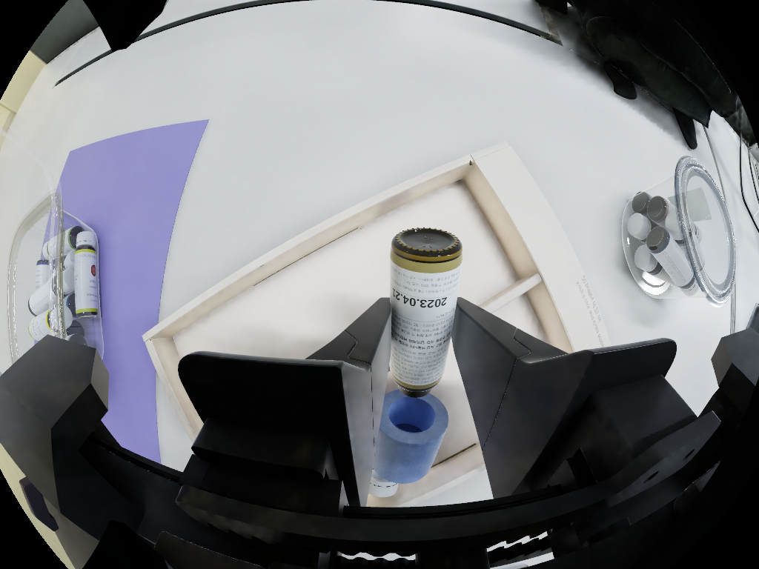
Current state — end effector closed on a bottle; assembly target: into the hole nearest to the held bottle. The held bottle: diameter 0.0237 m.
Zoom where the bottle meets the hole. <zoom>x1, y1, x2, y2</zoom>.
<zoom>220, 110, 600, 490</zoom>
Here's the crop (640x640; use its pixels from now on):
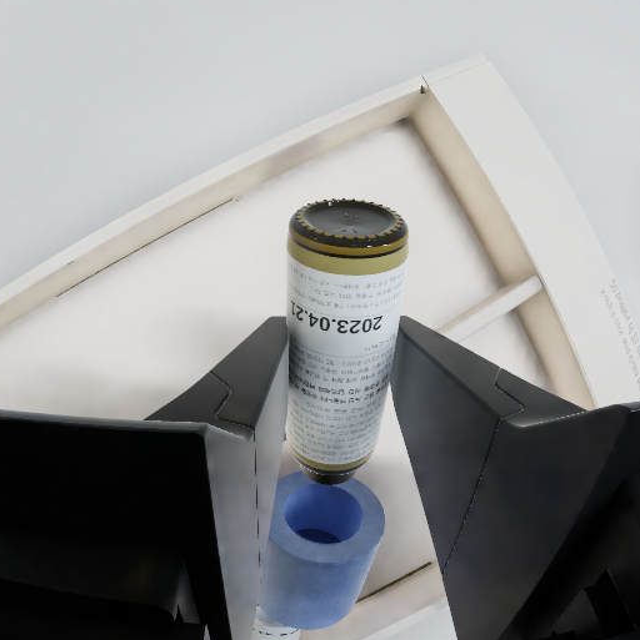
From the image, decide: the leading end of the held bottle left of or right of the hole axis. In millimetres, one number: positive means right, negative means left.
-1.6
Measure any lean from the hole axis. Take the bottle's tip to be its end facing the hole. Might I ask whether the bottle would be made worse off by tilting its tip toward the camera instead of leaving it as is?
No
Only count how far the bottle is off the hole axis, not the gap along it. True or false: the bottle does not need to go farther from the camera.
False
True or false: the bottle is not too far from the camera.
True
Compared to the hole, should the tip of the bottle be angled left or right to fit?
Left.
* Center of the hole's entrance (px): (323, 512)
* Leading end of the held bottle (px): (329, 461)
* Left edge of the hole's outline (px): (284, 504)
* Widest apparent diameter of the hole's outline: 80 px
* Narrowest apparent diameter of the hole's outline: 59 px
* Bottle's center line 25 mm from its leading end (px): (335, 394)
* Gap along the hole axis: 24.4 mm
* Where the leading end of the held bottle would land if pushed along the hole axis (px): (317, 517)
